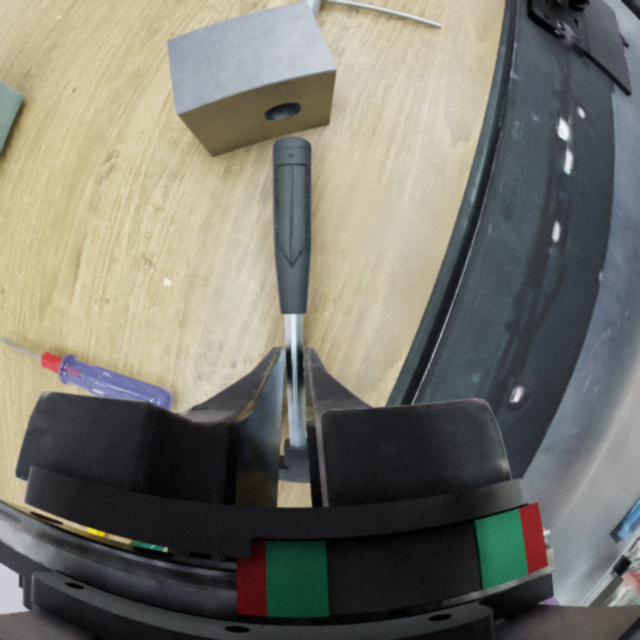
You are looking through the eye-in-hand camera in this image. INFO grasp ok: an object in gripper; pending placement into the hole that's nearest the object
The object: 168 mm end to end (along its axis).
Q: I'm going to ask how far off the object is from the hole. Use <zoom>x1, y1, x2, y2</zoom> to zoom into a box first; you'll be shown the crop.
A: <zoom>190, 80, 380, 270</zoom>
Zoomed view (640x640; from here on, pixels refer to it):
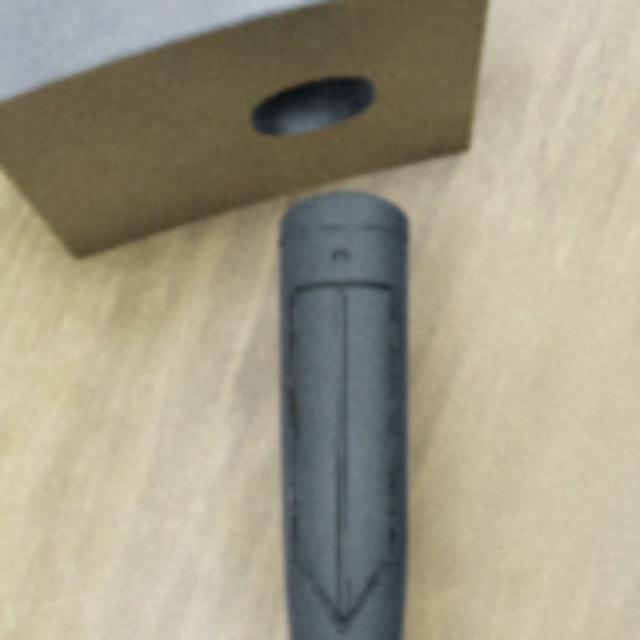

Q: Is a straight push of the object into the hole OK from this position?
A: No. Tilt the object's back end 15 degrees to the right and 2 degrees further from the camera, pivoting on its leading end. Shift the object 0.0018 m further from the camera. Then push it straight in.
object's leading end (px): (344, 209)
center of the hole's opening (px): (313, 106)
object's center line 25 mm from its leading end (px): (343, 368)
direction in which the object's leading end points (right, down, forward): [-0.01, -1.00, -0.10]
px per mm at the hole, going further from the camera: 3.2
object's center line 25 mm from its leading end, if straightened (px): (389, 363)
